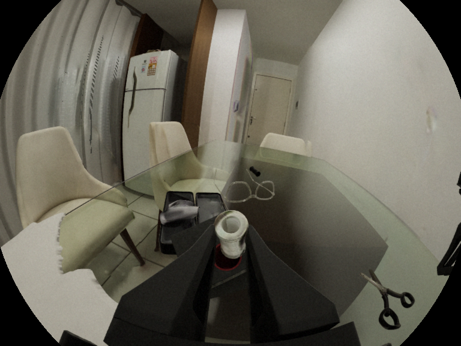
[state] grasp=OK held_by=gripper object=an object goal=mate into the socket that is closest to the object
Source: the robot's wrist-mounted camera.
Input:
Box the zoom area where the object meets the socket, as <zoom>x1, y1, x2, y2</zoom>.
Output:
<zoom>170, 190, 270, 290</zoom>
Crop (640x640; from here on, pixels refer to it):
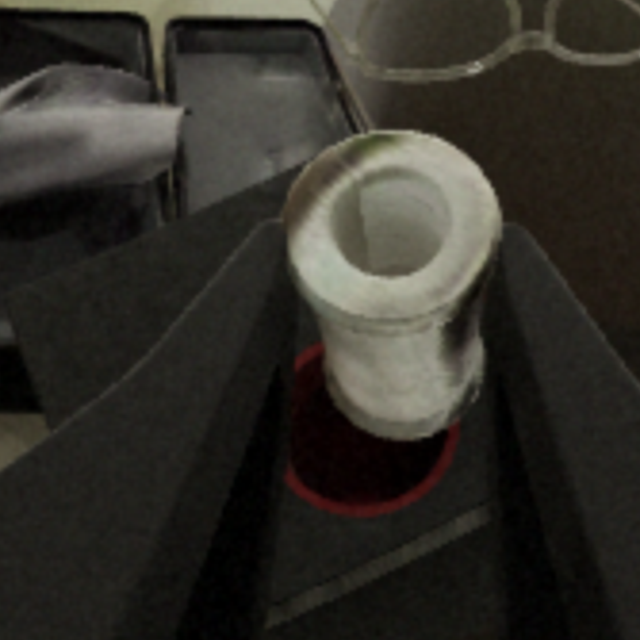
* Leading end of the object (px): (404, 366)
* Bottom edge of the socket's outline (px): (360, 505)
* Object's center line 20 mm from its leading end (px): (397, 321)
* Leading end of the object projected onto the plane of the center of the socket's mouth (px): (410, 405)
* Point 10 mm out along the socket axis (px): (356, 408)
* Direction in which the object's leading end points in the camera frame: [0.05, 0.66, 0.75]
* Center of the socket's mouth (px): (361, 422)
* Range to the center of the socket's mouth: 17.3 cm
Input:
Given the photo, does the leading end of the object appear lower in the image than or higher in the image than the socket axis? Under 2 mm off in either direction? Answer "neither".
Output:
Higher
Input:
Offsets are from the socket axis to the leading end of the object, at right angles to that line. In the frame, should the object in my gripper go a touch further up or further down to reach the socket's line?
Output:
down
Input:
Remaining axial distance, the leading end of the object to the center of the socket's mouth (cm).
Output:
Hard to tell when looking along the axis: roughly 1 to 2.8 cm. A side view would help.
